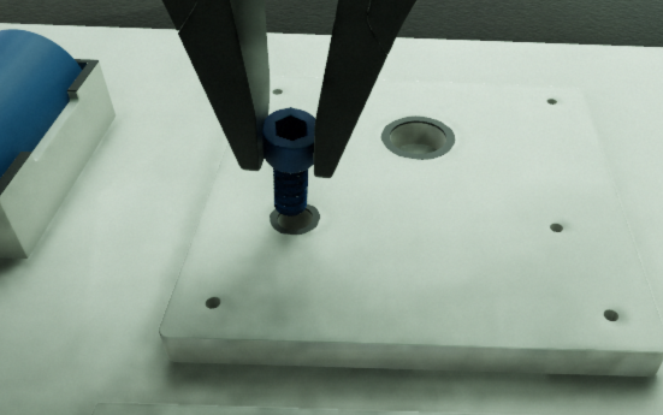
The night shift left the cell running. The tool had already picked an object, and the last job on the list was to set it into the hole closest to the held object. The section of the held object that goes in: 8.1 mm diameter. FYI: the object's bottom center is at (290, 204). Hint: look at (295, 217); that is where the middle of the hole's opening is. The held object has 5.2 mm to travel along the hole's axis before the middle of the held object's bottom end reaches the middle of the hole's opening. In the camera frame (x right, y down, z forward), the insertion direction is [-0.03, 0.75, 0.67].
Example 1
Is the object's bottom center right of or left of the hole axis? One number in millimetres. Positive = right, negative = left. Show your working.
Bottom at (290, 204), hole at (295, 217)
Gap along the axis ≈ 5.2 mm
Pushed straight in, it lands at (292, 219)
Its miss has a component of 2.9 px left
Scale that way ≈ 3.94 px/mm
Offset = 2.9 / 3.94 = 0.7 mm
Answer: -0.7

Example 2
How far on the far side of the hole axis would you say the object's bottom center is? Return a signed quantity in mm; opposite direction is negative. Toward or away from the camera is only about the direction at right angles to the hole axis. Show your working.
Bottom at (290, 204), hole at (295, 217)
Gap along the axis ≈ 5.2 mm
Pushed straight in, it lands at (292, 219)
Its miss has a component of 1.6 px towards the camera
Scale that way ≈ 2.59 px/mm
Offset = 1.6 / 2.59 = 0.6 mm
Answer: -0.6

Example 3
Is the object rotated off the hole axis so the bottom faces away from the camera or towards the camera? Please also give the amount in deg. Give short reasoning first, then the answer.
If it were straight, the object would be seen about 49° from end-on
It's seen about 37° from end-on
Its back end leans 49 - 37 = 12° towards the camera, so its bottom points away from the camera
Answer: Away, 12 degrees

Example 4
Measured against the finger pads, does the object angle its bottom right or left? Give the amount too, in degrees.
Left, 2 degrees
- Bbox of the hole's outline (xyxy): [277, 206, 312, 229]
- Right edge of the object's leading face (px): (307, 203)
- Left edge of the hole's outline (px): (277, 219)
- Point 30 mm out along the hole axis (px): (284, 120)
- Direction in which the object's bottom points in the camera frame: [-0.15, 0.58, 0.80]
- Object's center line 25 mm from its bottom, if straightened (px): (281, 121)
